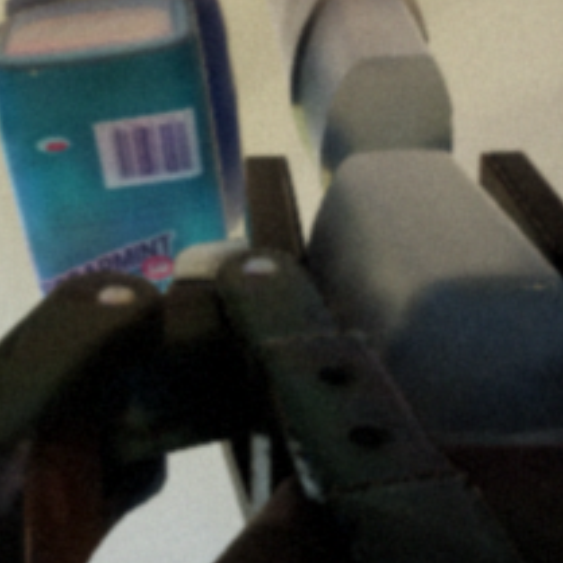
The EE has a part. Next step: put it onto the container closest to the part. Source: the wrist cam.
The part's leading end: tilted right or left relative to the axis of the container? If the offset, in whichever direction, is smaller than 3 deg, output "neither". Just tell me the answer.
left
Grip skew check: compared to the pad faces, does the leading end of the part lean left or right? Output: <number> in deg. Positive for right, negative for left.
-3
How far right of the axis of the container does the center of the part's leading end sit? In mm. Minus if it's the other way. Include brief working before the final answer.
Leading end at [393, 288], container at [386, 151]
Gap along the axis ≈ 33.4 mm
Pushed straight on, it lands at [355, 165]
Its miss has a component of 34.0 px left
Scale that way ≈ 5.47 px/mm
Offset = 34.0 / 5.47 = 6.2 mm
Final answer: -6.2
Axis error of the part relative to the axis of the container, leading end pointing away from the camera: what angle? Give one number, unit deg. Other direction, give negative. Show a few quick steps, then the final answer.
Leading end at [393, 288]
30 mm back along its center line: [450, 397]
If it were straight, that would be at [443, 448]
The difference has a component of 40.0 px towards the camera
At about 5.31 px/mm, that's 40.0 / 5.31 = 7.5 mm
Its tail end leans asin(7.5 / 30) = 14° that way, so its leading end points away from the camera
Final answer: 14
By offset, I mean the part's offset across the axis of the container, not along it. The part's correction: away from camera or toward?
Toward the camera.
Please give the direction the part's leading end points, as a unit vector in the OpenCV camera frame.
[-0.05, -0.25, 0.97]
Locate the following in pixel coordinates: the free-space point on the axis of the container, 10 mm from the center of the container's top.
[398, 183]
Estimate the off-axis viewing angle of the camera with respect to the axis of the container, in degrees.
36 deg
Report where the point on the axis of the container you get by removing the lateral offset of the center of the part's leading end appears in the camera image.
[431, 272]
